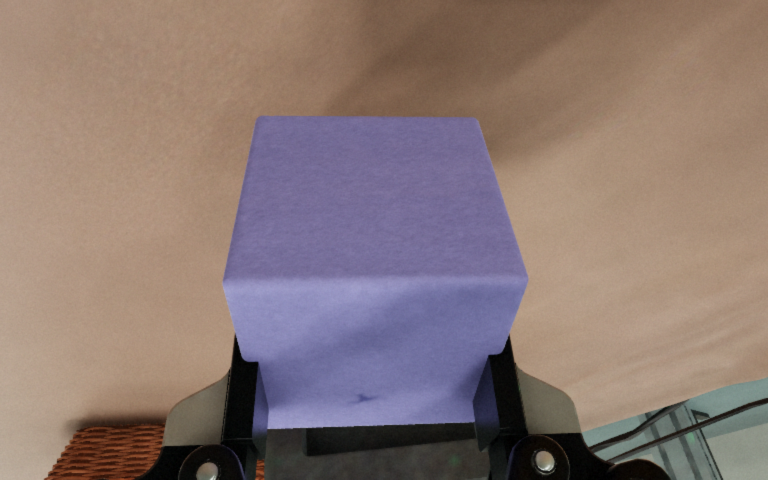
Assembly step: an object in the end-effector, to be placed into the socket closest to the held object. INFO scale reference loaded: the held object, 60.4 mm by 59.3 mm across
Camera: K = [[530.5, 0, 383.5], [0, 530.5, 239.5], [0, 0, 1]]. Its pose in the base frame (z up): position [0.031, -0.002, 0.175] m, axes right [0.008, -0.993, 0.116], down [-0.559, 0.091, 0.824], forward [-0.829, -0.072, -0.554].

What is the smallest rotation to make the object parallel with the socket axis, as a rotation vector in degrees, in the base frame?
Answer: [0, -10, 2]
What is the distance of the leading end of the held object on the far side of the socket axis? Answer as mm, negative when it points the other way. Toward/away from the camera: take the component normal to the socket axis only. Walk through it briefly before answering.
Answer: Leading end at [367, 337], socket at [387, 358]
Gap along the axis ≈ 24.3 mm
Pushed straight in, it lands at [366, 365]
Its miss has a component of 8.6 px towards the camera
Scale that way ≈ 2.7 px/mm
Offset = 8.6 / 2.7 = 3.2 mm
Answer: -3.2
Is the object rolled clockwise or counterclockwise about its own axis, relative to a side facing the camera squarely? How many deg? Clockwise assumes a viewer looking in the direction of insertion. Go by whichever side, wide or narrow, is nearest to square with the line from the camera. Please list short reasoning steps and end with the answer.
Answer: Across its leading end, its midline runs from [270, 339] to [461, 335]
Square to the camera, that would run from [271, 334] to [462, 340]
So it's rolled about 4° counterclockwise
Answer: Counterclockwise, 4°
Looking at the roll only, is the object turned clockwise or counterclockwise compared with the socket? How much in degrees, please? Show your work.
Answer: Across its leading end, its midline runs from [270, 339] to [461, 335]
Matched to the socket, that would run from [270, 344] to [460, 330]
So it's rolled about 4° clockwise
Answer: Clockwise, 4°
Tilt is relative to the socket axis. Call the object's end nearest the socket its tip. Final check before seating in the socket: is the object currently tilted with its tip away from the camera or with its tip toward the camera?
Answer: It is tilted with its tip 10° toward the camera.
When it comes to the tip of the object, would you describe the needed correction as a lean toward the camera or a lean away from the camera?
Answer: Away
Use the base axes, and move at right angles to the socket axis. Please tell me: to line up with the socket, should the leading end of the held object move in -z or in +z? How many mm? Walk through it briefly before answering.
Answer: Move right ≈ 7.2 mm, along [-0.03, -0.98, 0.18]
Move away from the camera ≈ 3.2 mm, along [-0.01, -0.18, -0.98]
z: 7.2 × 0.18 + 3.2 × -0.98 = -1.8 mm
Answer: -z, 1.8 mm
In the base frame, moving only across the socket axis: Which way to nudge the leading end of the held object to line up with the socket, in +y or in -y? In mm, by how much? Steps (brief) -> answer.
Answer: Move right ≈ 7.2 mm, along [-0.03, -0.98, 0.18]
Move away from the camera ≈ 3.2 mm, along [-0.01, -0.18, -0.98]
y: 7.2 × -0.98 + 3.2 × -0.18 = -7.6 mm
Answer: -y, 7.6 mm
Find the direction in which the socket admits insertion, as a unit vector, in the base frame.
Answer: [-1.00, 0.03, 0.00]
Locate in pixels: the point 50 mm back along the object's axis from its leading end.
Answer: [371, 222]
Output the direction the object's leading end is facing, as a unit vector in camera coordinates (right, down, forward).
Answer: [-0.04, 0.70, 0.71]
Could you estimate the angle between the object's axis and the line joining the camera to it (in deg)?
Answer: 34°
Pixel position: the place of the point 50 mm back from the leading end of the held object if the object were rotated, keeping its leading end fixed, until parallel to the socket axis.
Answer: [370, 251]
